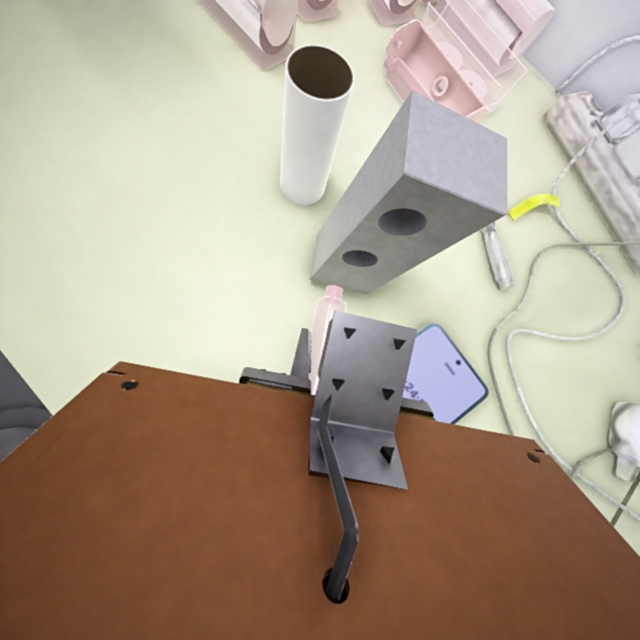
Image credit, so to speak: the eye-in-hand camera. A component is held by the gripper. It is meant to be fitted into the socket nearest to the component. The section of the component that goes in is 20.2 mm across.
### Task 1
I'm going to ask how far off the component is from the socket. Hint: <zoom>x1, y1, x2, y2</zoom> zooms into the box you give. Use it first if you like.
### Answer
<zoom>270, 200, 410, 340</zoom>
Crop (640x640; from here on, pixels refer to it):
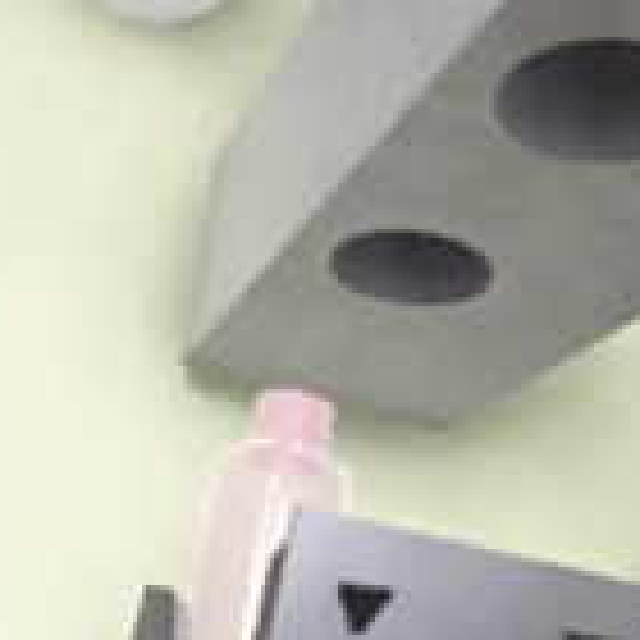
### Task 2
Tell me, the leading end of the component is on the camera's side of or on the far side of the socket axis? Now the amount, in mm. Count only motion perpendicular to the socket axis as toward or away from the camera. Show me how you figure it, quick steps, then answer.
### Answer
Leading end at [295, 403], socket at [410, 269]
Gap along the axis ≈ 20.7 mm
Pushed straight in, it lands at [315, 271]
Its miss has a component of 13.8 px away from the camera
Scale that way ≈ 3.11 px/mm
Offset = 13.8 / 3.11 = 4.4 mm
Final answer: far side, 4.4 mm
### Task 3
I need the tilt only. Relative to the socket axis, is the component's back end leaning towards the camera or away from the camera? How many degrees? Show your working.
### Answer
If it were straight, the component would be seen about 70° from end-on
It's seen about 71° from end-on
Its back end leans 71 - 70 = 1° away from the camera, so its leading end points towards the camera
Final answer: away, 1°
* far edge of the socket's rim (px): [402, 304]
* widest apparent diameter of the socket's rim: 166 px
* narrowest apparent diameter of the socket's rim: 75 px
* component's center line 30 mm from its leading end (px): [258, 605]
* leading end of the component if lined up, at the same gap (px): [392, 404]
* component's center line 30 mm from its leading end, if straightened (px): [265, 605]
